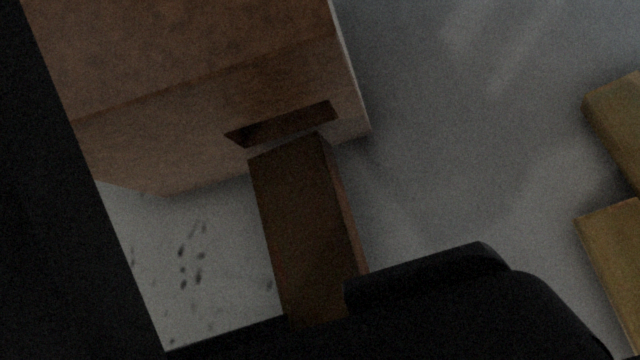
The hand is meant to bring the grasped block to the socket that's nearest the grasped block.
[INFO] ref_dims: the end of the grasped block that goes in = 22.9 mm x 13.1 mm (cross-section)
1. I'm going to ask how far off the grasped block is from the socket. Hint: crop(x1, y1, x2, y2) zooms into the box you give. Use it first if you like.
crop(120, 0, 480, 360)
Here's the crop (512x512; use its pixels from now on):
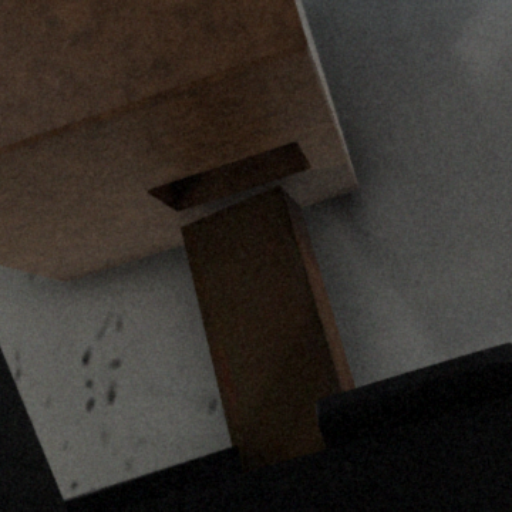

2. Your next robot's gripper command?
Swing the grasped block's back end 12° further from the camera, pivoting on its leading end. Twist it 7° clockwise, as seen from its back end. Move the grasped block 14 mm nearer to the camera. Then guide it straight in.

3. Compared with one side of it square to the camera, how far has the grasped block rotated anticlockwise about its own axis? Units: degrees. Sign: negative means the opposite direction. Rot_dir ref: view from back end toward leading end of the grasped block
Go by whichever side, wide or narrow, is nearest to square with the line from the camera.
16

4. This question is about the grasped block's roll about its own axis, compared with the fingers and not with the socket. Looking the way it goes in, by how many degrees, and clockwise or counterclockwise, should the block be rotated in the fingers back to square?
It should be rotated 8° clockwise back to square.
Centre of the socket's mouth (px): [232, 179]
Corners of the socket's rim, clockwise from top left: [144, 190], [297, 140], [312, 168], [176, 212]
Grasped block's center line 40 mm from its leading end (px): [293, 402]
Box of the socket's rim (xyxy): [144, 140, 312, 212]
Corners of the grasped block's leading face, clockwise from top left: [179, 226], [280, 183], [301, 206], [206, 246]
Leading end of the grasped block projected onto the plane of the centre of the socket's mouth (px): [236, 198]
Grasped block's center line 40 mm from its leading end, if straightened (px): [294, 408]
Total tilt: 12°
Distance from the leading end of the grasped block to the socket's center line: 14 mm
